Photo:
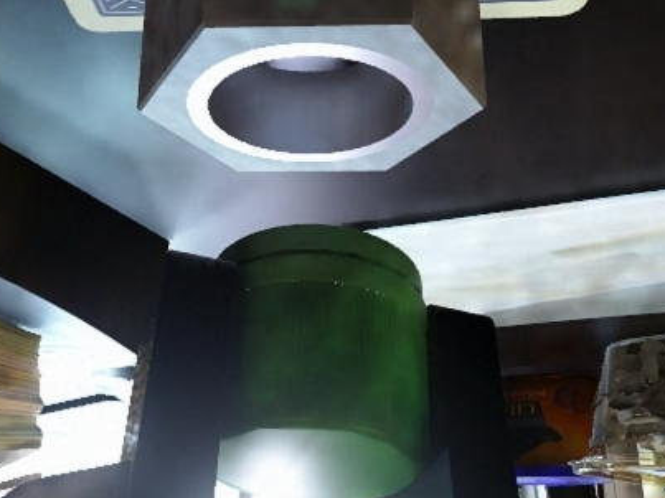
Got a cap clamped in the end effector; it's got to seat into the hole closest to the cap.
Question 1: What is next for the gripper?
Tilt the cap's rear end 15 deg away from the viewer, pivoting on its leading end. Shift the cap 0.7 mm to the left and 2.1 mm away from the viewer. Then slide it straight in.
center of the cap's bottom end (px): (315, 284)
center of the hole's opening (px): (309, 110)
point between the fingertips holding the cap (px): (309, 327)
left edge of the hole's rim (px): (207, 111)
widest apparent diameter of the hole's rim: 206 px
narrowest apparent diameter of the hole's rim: 98 px
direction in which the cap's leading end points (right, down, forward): [0.06, -0.83, 0.56]
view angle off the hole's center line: 62 deg
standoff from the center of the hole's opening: 24.2 mm
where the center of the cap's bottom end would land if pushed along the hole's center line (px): (315, 102)
